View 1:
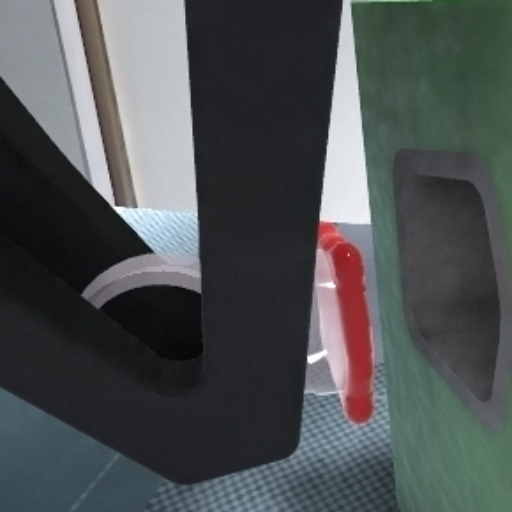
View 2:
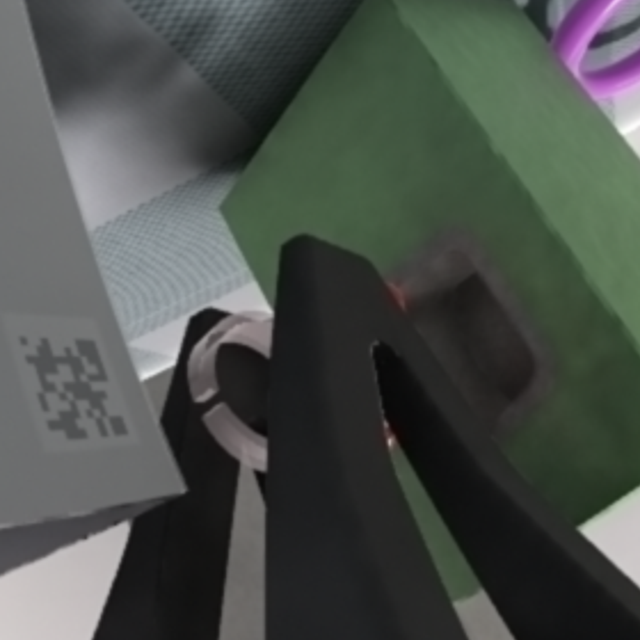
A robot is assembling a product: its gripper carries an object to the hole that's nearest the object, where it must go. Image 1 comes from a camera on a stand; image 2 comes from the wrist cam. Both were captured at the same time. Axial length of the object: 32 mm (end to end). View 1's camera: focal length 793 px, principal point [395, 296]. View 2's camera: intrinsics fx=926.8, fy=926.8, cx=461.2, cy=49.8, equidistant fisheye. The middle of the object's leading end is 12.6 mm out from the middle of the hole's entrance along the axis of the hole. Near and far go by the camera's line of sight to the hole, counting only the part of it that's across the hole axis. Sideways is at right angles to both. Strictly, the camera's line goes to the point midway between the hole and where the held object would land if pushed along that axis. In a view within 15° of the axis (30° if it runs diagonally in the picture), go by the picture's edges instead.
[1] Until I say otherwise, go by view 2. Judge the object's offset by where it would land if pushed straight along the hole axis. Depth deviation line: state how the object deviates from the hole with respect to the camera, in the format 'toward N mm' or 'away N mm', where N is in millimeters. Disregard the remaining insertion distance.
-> away 1.7 mm
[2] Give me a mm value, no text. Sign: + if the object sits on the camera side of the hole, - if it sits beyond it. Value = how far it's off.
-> -1.7
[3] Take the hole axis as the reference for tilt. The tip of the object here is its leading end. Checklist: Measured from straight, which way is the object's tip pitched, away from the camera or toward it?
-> The tip is pitched 7° away from the camera.
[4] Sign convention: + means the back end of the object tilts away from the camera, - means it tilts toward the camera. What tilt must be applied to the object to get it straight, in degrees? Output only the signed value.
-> +7
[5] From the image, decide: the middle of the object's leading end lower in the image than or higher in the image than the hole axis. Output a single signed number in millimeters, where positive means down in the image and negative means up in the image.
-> -0.7
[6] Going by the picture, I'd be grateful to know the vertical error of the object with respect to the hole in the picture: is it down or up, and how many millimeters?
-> Up, 0.7 mm
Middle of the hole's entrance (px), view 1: [448, 279]
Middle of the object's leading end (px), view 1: [357, 314]
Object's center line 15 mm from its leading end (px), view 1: [227, 335]
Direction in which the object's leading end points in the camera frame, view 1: [0.96, -0.15, 0.22]
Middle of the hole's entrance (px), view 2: [448, 351]
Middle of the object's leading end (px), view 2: [379, 366]
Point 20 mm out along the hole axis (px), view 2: [350, 379]
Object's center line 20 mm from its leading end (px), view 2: [279, 388]
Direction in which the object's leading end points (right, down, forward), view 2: [0.55, 0.13, 0.83]
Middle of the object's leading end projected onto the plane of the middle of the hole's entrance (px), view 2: [438, 349]
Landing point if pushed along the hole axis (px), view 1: [454, 292]
